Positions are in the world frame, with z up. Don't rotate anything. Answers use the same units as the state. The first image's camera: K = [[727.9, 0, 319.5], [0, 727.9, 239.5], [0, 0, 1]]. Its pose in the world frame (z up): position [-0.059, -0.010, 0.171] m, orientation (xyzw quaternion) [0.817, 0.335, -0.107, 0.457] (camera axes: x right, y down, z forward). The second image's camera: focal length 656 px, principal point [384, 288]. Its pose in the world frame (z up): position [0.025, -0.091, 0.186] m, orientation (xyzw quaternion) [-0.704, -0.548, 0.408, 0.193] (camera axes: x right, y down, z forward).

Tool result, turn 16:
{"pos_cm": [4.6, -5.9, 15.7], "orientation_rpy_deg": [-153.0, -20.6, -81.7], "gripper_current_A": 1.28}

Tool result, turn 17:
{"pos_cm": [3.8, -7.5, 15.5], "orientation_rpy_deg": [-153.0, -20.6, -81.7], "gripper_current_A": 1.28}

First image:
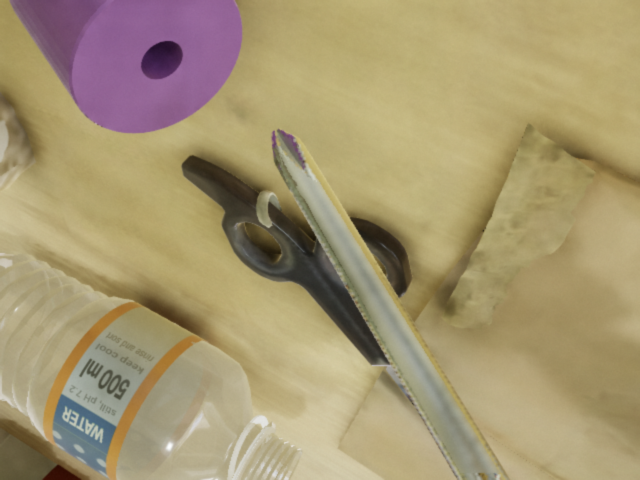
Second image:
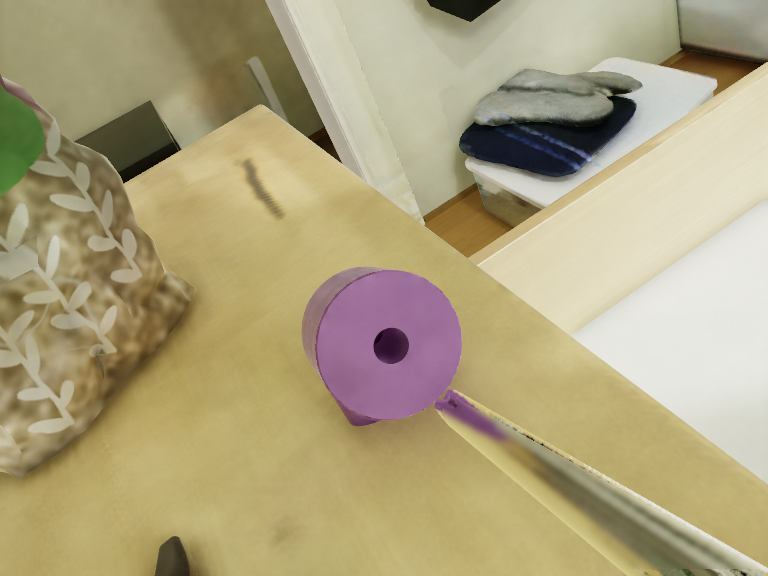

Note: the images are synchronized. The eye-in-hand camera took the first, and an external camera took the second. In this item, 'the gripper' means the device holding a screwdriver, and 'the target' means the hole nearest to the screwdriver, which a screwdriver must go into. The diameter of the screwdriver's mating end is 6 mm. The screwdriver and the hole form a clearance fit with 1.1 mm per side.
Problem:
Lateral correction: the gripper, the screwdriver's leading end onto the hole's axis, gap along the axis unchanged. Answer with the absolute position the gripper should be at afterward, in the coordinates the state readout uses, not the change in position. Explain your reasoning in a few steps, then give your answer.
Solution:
Now at [3.8, -7.5, 15.5]
Move by [-0.4, -0.1, 0.8]
x: 3.8 - 0.4 = 3.4
y: -7.5 - 0.1 = -7.6
z: 15.5 + 0.8 = 16.3
Answer: [3.4, -7.6, 16.3]
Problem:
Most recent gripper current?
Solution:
1.28 A
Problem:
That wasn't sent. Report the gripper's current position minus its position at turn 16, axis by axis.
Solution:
[-0.8, -1.6, -0.2]
